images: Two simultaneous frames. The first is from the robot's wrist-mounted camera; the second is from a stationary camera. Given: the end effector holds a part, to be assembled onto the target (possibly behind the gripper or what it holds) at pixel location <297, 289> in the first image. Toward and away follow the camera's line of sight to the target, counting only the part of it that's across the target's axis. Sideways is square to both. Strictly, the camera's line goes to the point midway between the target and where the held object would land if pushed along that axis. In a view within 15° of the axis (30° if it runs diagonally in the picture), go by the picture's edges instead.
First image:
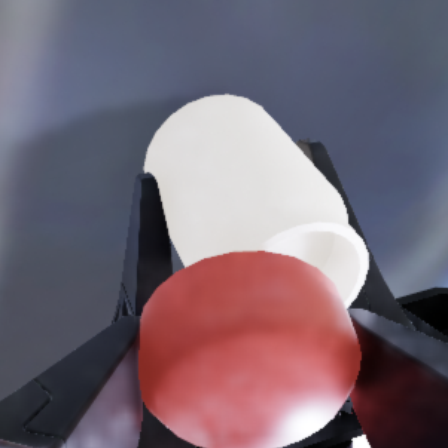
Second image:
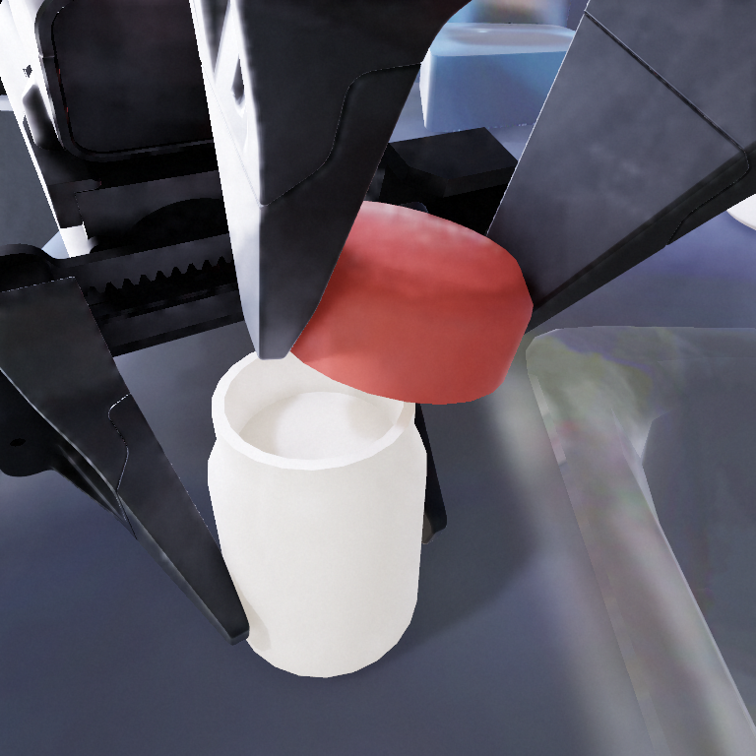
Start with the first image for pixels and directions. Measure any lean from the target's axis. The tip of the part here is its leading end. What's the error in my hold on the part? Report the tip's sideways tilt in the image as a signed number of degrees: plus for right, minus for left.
13°

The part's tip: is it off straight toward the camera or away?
Away, by 6°.

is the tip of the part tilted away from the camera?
yes

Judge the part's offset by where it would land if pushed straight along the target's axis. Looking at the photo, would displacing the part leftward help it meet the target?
No
